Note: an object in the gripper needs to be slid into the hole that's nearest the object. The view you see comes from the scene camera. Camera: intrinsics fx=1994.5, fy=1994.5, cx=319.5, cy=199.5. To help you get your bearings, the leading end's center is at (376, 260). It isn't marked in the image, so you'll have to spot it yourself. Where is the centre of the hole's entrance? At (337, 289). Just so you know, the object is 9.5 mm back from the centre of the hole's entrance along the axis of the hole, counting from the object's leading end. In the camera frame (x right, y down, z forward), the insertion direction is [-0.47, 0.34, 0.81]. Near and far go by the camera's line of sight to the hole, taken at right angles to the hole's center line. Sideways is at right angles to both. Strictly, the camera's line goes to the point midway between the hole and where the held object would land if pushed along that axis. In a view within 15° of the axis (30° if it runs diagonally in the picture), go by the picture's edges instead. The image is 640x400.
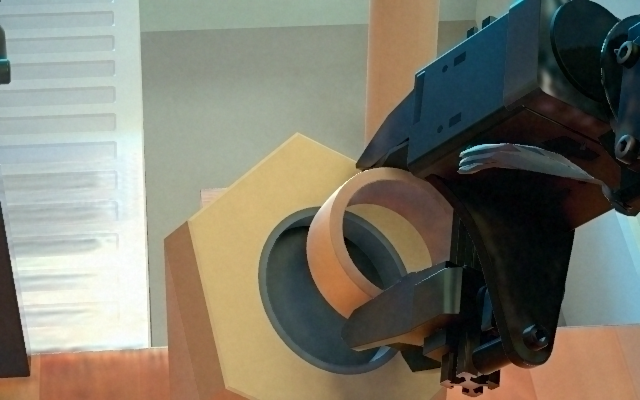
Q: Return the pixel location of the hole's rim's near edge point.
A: (280, 325)

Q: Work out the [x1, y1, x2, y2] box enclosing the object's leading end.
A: [306, 190, 444, 332]

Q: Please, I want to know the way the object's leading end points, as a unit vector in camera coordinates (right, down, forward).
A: [-0.40, 0.41, 0.82]

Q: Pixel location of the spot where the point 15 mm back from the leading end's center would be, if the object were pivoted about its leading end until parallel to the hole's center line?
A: (405, 241)

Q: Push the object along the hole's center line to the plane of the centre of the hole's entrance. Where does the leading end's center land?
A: (358, 272)

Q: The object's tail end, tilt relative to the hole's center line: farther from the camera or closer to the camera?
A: closer

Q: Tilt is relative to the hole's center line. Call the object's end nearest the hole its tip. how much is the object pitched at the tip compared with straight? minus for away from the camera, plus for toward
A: -2°

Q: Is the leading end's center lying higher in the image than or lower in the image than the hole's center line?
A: higher

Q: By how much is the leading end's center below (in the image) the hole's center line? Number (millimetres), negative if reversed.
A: -0.7

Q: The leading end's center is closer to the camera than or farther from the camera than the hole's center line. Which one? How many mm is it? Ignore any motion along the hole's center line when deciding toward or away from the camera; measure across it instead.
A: farther, 8.8 mm

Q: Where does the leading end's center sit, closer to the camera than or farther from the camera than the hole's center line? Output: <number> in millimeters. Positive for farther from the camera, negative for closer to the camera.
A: +8.8

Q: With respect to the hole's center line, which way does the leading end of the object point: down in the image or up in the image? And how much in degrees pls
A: down, 5°

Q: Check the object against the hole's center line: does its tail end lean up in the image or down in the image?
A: up
